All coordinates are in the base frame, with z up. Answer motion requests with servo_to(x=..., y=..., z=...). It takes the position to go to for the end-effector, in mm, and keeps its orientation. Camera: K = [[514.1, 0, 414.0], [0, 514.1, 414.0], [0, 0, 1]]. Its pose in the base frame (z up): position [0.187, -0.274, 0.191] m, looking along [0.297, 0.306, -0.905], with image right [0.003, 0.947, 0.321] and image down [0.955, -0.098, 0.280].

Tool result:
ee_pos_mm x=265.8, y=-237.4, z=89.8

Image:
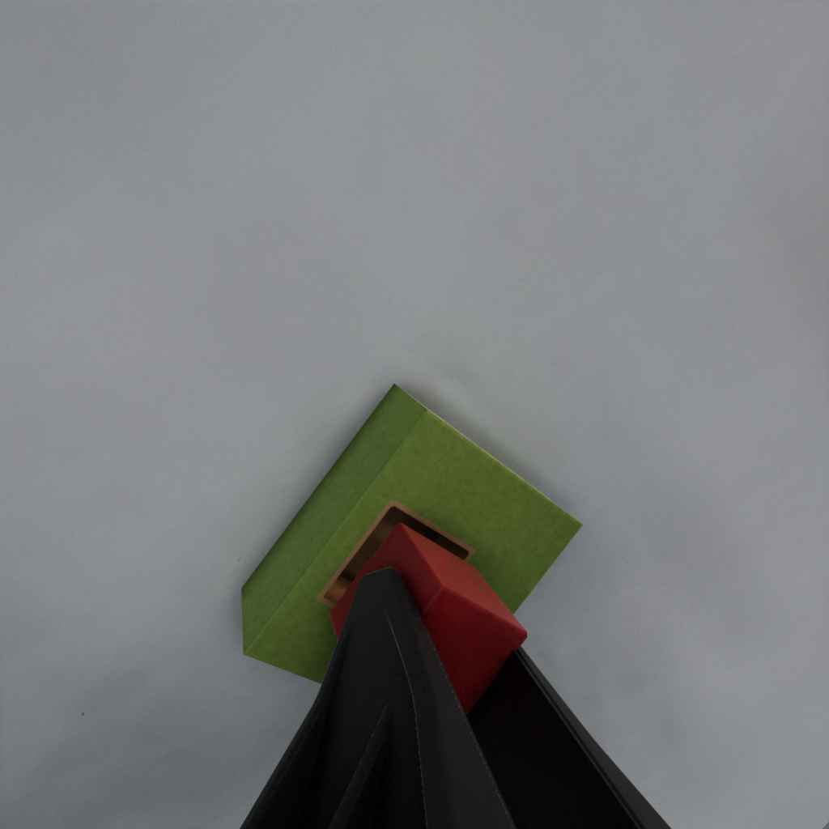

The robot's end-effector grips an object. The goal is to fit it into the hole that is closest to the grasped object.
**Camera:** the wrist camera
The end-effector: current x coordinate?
265.8
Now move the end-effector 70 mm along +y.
servo_to(x=265.8, y=-167.4, z=89.8)
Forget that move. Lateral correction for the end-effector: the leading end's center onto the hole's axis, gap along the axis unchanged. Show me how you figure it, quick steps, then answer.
Now at x=265.8, y=-237.4, z=89.8
Move by x=-0.2, y=0.6, z=0.0
x: 265.8 - 0.2 = 265.6
y: -237.4 + 0.6 = -236.8
z: 89.8 + 0.0 = 89.8
Answer: servo_to(x=265.6, y=-236.8, z=89.8)
